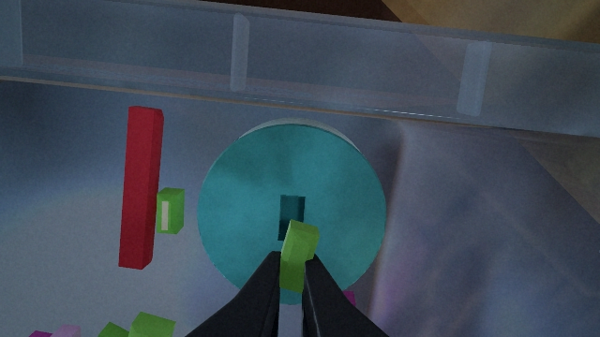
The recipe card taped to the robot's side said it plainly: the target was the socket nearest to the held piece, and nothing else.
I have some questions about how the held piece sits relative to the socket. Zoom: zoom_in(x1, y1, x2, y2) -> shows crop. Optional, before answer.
zoom_in(210, 170, 340, 300)
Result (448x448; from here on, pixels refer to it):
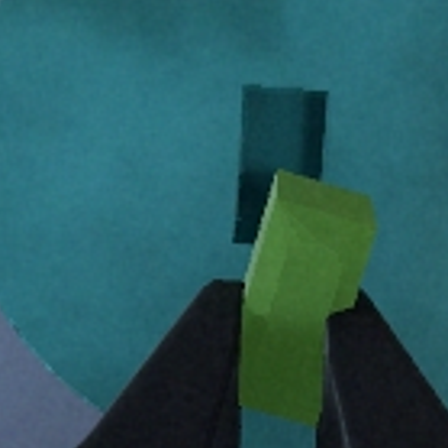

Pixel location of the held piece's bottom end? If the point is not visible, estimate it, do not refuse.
(296, 275)

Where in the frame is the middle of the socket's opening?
(280, 168)

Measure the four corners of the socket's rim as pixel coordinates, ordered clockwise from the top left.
(243, 84), (328, 91), (316, 249), (232, 243)

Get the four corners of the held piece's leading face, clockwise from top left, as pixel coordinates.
(277, 169), (370, 196), (314, 380), (222, 353)

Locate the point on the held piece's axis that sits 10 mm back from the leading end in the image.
(296, 315)

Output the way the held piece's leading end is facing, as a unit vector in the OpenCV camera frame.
[-0.01, -0.10, 0.99]

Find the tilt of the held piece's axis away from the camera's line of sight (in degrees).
17

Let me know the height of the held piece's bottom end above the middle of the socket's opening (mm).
27

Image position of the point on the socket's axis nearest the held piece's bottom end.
(269, 275)

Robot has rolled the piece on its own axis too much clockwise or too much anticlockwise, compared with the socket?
clockwise

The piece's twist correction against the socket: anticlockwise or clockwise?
The twist correction is anticlockwise.

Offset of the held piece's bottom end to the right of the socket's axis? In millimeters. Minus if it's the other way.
+2

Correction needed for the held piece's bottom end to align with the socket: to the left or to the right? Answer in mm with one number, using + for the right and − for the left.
-2

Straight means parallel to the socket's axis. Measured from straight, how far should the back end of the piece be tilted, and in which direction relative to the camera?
6°, away from the camera

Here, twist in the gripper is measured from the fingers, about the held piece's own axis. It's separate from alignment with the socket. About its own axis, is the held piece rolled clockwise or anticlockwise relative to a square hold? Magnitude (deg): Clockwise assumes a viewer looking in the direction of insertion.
14° clockwise
